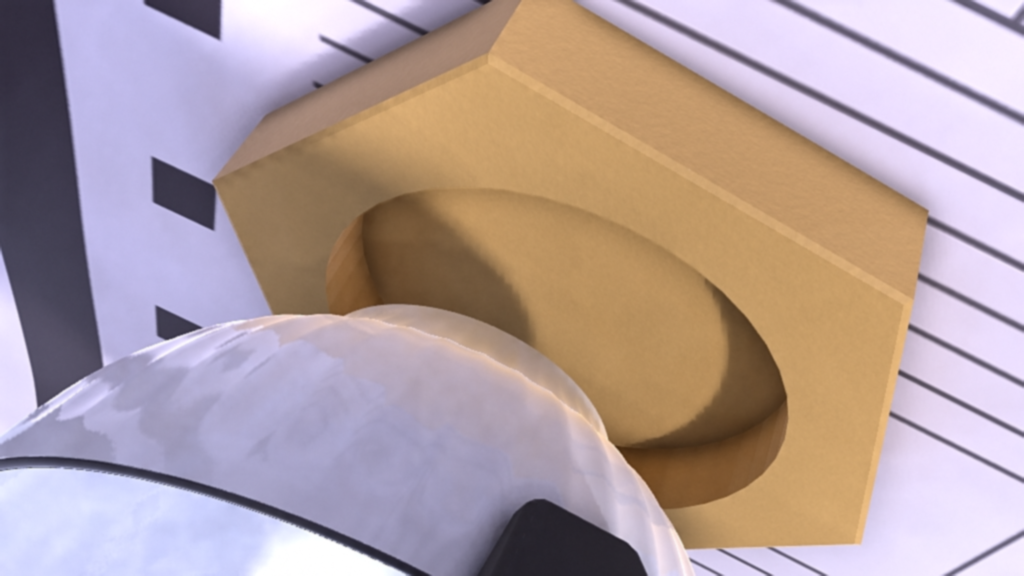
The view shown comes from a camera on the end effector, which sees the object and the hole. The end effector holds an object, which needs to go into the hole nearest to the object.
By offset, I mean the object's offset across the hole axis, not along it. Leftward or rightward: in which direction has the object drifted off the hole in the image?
Leftward

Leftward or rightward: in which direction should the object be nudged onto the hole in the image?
Rightward

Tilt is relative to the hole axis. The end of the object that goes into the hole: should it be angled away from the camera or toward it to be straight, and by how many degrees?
Toward the camera, 3°

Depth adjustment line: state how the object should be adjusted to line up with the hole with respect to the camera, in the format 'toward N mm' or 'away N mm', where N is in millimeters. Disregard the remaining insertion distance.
toward 7.2 mm

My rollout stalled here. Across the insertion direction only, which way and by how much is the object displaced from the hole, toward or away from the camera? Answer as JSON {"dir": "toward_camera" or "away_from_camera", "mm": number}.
{"dir": "away_from_camera", "mm": 7.2}

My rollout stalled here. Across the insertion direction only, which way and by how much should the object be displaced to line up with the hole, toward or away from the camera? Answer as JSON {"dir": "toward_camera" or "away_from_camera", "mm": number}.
{"dir": "toward_camera", "mm": 7.2}
